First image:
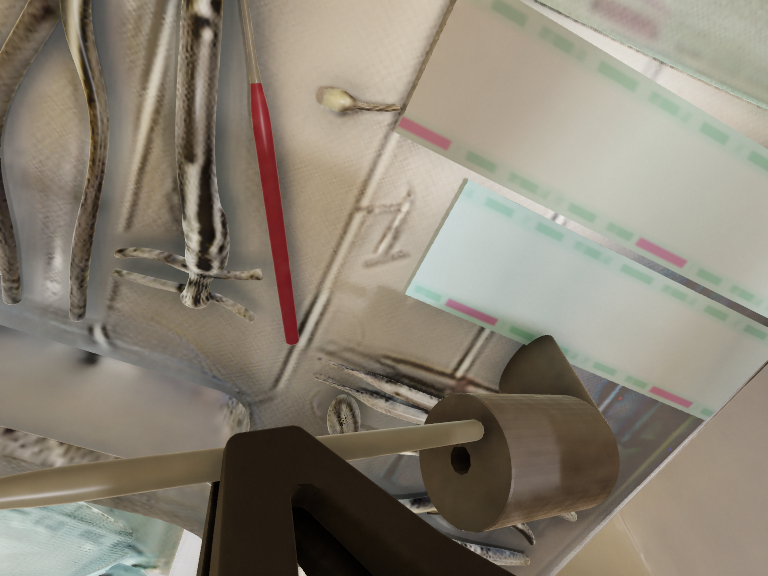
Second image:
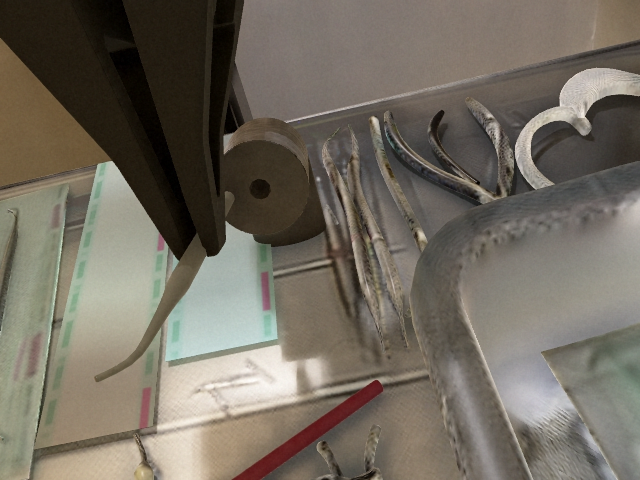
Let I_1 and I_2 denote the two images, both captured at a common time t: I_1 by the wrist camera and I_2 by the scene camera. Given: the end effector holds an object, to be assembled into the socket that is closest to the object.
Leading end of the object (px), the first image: x=477, y=429
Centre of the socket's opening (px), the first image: x=460, y=459
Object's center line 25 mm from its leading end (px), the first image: x=406, y=439
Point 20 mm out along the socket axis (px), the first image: x=403, y=465
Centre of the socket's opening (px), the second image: x=260, y=189
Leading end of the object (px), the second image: x=227, y=197
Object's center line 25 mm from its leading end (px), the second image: x=218, y=214
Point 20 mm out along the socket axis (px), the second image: x=256, y=205
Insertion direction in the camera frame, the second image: [-0.03, -0.34, 0.94]
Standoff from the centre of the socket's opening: 1.9 mm
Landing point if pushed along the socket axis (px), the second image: x=228, y=196
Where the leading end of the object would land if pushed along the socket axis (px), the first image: x=482, y=429
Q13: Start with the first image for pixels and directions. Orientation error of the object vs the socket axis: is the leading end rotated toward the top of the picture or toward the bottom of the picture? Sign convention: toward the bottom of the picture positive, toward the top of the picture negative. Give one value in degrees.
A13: -3
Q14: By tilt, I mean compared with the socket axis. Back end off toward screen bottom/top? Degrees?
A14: Toward screen bottom, 3°
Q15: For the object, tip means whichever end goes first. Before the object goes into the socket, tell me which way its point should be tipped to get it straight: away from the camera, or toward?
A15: Toward
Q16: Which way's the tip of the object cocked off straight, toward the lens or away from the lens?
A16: Away
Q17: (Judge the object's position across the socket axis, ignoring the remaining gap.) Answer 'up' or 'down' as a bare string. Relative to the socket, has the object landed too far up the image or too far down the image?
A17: up
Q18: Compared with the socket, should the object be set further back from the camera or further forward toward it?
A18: Further back
